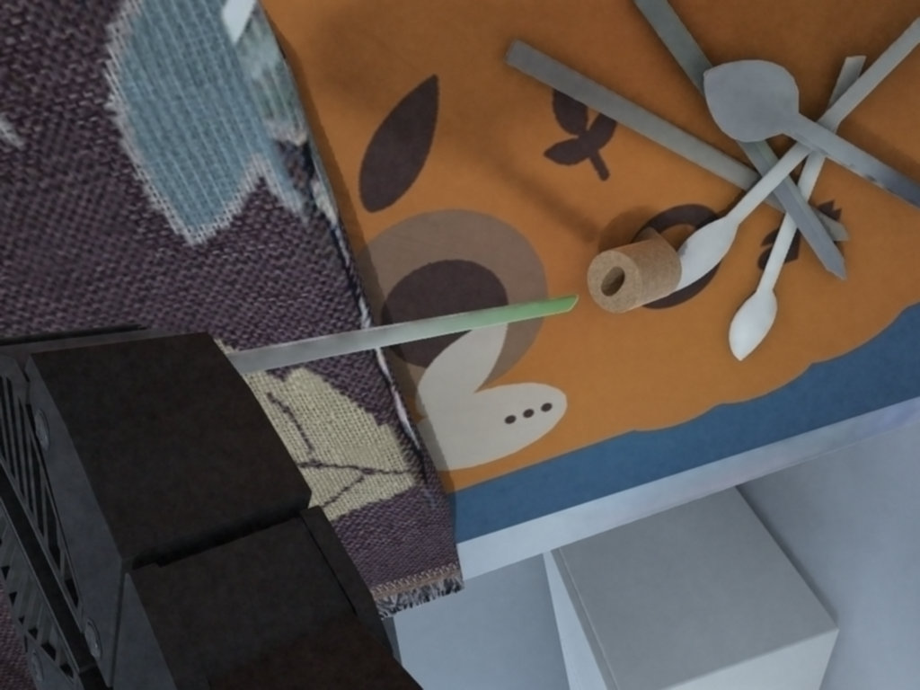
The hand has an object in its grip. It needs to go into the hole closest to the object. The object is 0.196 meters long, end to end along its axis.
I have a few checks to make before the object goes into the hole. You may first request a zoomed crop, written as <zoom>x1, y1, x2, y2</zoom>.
<zoom>500, 220, 670, 390</zoom>
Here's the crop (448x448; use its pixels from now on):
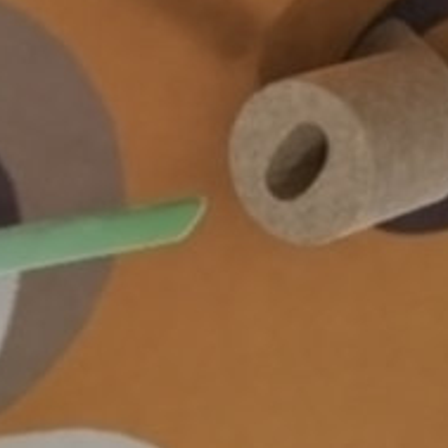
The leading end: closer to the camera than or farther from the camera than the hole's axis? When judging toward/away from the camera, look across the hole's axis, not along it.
Farther
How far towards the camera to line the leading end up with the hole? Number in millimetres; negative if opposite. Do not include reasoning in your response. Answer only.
5.1
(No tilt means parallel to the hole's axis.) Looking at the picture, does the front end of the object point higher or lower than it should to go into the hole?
lower
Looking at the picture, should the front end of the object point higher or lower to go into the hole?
higher
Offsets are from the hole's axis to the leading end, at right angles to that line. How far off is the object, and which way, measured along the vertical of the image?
3.1 mm toward the bottom
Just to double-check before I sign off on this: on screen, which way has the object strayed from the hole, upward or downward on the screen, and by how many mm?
Downward, 3.1 mm
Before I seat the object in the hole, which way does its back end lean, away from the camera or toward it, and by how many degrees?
Toward the camera, by 6.3 degrees.
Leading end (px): (189, 219)
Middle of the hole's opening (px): (297, 163)
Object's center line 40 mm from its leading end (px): (23, 250)
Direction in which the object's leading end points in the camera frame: [0.67, -0.15, 0.73]
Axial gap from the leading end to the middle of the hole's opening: 22.3 mm
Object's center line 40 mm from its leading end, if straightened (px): (6, 279)
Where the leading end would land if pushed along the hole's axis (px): (277, 190)
